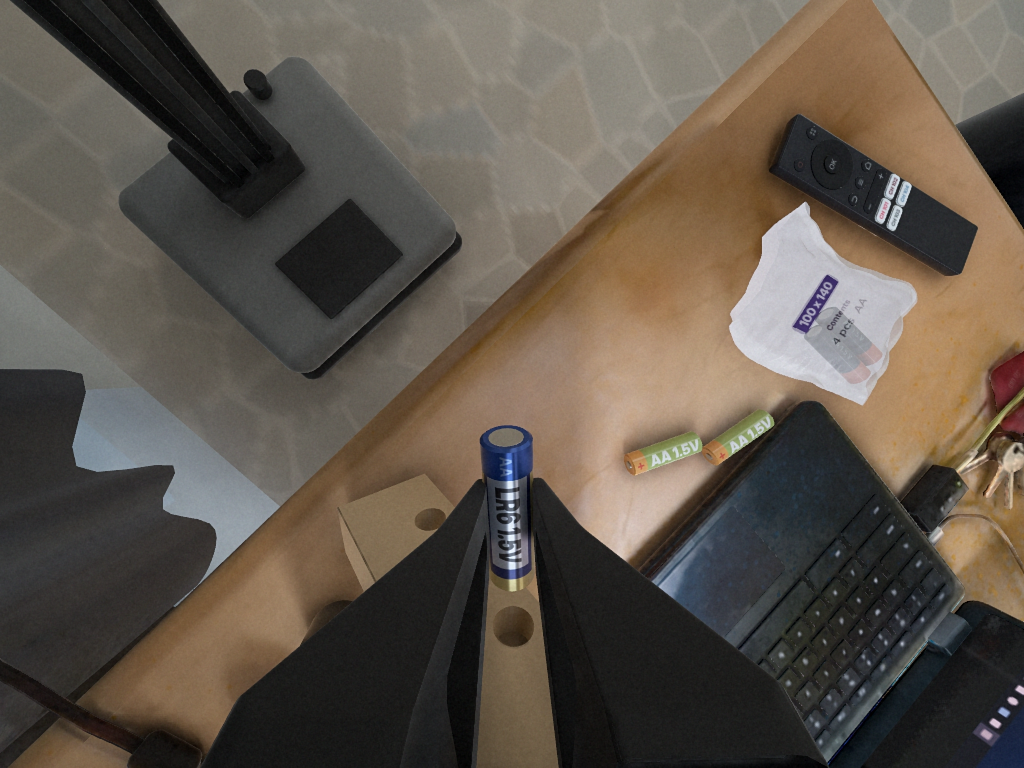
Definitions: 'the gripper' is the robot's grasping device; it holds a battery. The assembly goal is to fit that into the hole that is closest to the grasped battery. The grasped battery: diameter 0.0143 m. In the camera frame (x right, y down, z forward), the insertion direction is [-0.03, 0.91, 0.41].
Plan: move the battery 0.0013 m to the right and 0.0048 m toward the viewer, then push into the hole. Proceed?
No. That move goes the wrong way. Swing the battery's back end 3.9° to the right, pivoting on its leading end. Move the battery 0.0013 m to the right and 0.0048 m away from the viewer. Then guide it straight in.
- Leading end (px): (512, 574)
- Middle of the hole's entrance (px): (513, 625)
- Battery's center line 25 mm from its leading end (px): (509, 511)
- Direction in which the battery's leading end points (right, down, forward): [0.03, 0.92, 0.38]
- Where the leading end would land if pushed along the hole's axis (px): (509, 638)
